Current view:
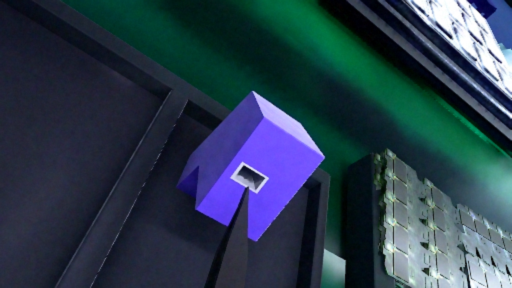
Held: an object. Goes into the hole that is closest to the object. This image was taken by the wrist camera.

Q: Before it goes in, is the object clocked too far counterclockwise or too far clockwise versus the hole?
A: clockwise
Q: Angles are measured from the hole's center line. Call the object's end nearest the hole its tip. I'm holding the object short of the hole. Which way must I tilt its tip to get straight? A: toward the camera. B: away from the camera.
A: B
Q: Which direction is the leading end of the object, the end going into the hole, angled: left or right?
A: right
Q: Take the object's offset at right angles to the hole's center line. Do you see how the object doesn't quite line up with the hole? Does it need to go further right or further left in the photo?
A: It needs to go further right.
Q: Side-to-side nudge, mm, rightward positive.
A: 1.7 mm
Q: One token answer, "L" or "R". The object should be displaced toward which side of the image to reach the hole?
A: R
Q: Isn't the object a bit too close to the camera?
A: Yes
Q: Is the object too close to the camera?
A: Yes.
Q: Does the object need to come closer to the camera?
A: No.
